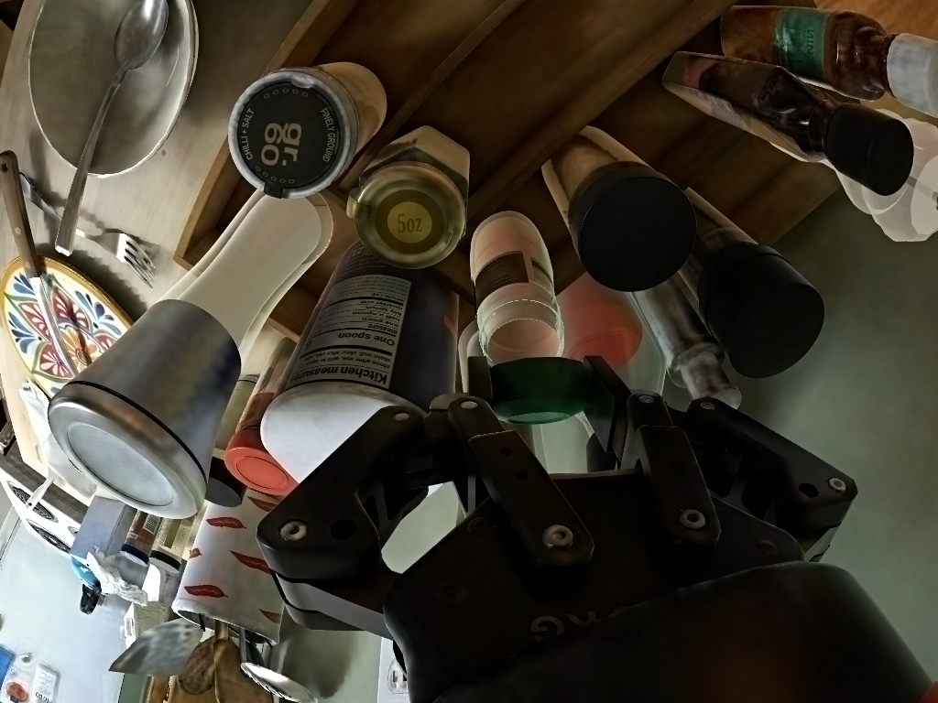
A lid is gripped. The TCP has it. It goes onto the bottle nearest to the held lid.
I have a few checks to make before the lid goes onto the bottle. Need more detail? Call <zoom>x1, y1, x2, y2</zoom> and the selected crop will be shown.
<zoom>410, 280, 640, 510</zoom>
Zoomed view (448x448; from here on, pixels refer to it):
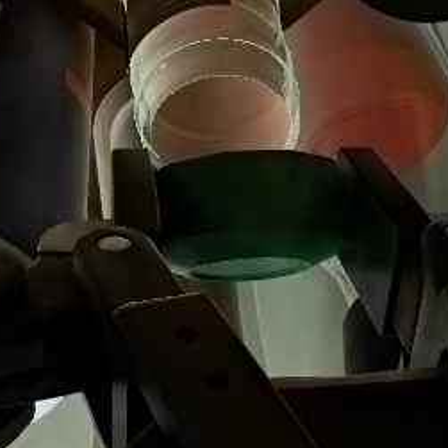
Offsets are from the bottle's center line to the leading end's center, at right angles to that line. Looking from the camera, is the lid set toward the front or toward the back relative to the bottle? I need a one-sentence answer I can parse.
It is set toward the front.
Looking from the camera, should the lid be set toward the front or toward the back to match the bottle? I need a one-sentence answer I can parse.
It should be set toward the back.
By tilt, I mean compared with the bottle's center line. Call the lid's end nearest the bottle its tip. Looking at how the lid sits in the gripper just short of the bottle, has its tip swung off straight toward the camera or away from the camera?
Its tip has swung 30° toward the camera.
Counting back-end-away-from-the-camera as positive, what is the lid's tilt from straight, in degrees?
30 degrees
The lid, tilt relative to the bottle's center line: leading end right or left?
right
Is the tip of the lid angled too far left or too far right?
Too far right
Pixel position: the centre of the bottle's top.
[221, 134]
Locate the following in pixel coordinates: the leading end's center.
[242, 182]
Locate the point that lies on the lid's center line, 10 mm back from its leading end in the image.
[245, 232]
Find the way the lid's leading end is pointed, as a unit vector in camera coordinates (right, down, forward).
[-0.03, -0.94, 0.34]
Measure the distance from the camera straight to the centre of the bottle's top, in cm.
18.2 cm
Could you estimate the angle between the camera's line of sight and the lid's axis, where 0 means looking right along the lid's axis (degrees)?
74 degrees
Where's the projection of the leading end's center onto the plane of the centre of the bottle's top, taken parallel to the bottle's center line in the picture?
[232, 120]
